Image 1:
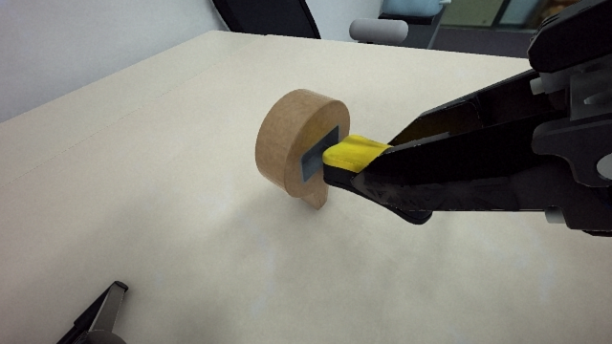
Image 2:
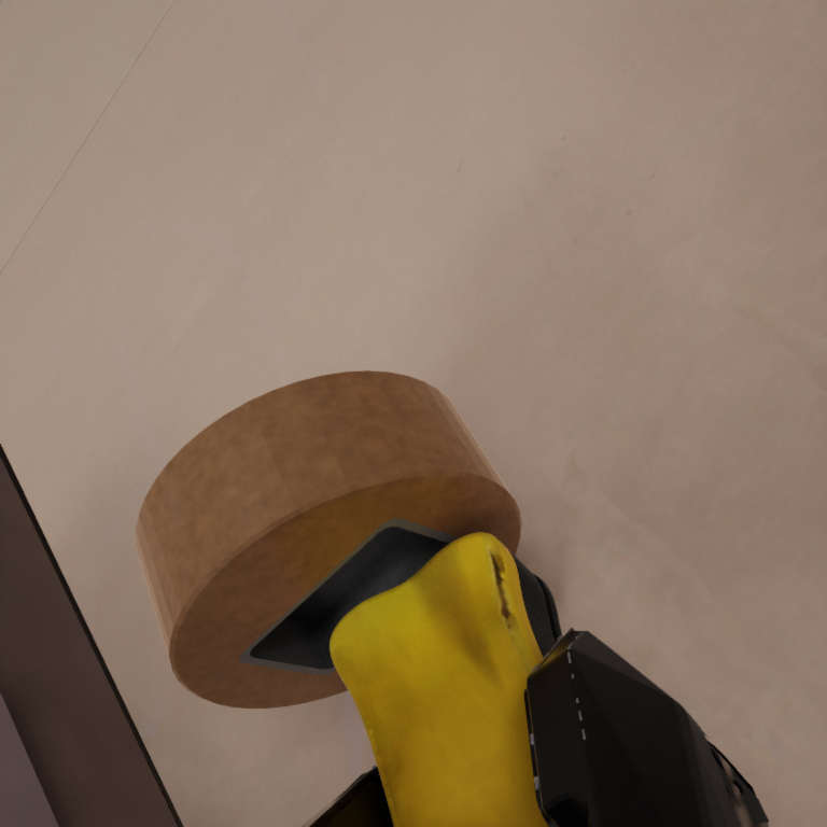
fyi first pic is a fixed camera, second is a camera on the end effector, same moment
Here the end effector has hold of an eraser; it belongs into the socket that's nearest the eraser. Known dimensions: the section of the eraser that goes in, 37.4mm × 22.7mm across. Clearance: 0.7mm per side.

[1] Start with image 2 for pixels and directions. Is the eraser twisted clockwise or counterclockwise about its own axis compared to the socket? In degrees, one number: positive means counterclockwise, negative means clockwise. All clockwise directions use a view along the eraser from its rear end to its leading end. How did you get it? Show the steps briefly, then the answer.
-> Across its leading end, its midline runs from [363, 640] to [500, 549]
Matched to the socket, that would run from [372, 645] to [492, 542]
So it's rolled about 11° clockwise
Answer: -11
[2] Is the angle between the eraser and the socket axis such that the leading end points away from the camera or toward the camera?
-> away
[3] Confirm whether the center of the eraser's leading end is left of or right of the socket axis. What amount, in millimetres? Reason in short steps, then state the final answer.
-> Leading end at [430, 595], socket at [357, 602]
Gap along the axis ≈ 4.3 mm
Pushed straight in, it lands at [421, 577]
Its miss has a component of 68.1 px right
Scale that way ≈ 5.39 px/mm
Offset = 68.1 / 5.39 = 12.6 mm
Answer: right, 12.6 mm
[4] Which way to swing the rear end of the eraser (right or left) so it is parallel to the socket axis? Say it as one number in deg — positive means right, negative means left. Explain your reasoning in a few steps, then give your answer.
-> Leading end at [430, 595]
30 mm back along its center line: [486, 736]
If it were straight, that would be at [507, 740]
The difference has a component of 17.5 px left
At about 6.12 px/mm, that's 17.5 / 6.12 = 2.9 mm
Its rear end leans asin(2.9 / 30) = 6° that way, so its leading end points right
Answer: 6
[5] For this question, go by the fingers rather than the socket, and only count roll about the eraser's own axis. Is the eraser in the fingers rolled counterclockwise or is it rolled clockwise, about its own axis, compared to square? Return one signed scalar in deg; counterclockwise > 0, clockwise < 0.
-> -3
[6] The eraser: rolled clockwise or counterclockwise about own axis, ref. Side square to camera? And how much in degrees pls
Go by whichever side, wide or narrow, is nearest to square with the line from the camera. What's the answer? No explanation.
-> counterclockwise, 19°
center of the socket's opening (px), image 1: [321, 153]
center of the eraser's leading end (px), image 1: [335, 156]
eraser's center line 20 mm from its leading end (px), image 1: [360, 165]
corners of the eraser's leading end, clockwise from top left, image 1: [320, 151], [348, 133], [347, 160], [321, 180]
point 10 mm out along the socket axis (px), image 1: [334, 160]
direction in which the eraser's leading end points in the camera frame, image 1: [-0.72, -0.33, 0.61]
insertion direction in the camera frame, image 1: [-0.76, -0.46, 0.47]
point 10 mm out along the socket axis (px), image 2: [378, 647]
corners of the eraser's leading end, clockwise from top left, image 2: [328, 617], [471, 520], [527, 575], [394, 662]
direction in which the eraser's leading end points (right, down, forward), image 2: [-0.29, -0.62, 0.73]
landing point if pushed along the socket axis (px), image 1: [330, 153]
